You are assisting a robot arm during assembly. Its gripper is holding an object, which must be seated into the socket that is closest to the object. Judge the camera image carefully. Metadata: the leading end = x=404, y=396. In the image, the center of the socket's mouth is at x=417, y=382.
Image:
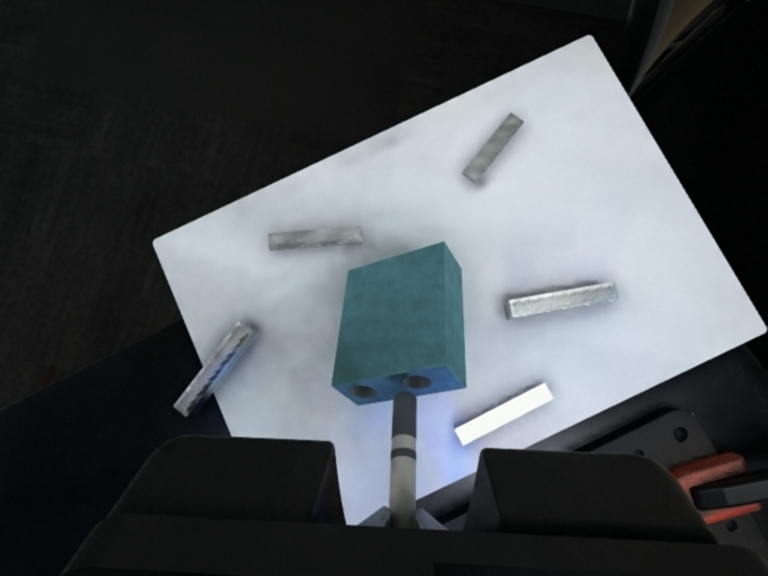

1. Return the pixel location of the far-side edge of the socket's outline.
x=416, y=388

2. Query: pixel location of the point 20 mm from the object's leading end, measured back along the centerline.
x=403, y=445

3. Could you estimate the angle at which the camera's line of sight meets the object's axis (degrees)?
58.0°

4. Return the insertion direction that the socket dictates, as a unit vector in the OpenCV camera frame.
[0.07, -0.80, 0.60]

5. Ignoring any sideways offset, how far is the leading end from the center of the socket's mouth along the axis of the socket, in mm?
7 mm

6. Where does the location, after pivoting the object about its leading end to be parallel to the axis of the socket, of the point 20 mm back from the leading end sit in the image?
x=402, y=448

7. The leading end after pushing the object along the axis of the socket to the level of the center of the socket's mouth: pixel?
x=405, y=381

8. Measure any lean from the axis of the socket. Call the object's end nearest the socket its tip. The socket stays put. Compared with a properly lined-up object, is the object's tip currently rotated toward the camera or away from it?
The tip is rotated 7.9° away from the camera.

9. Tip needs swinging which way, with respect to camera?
Toward the camera.
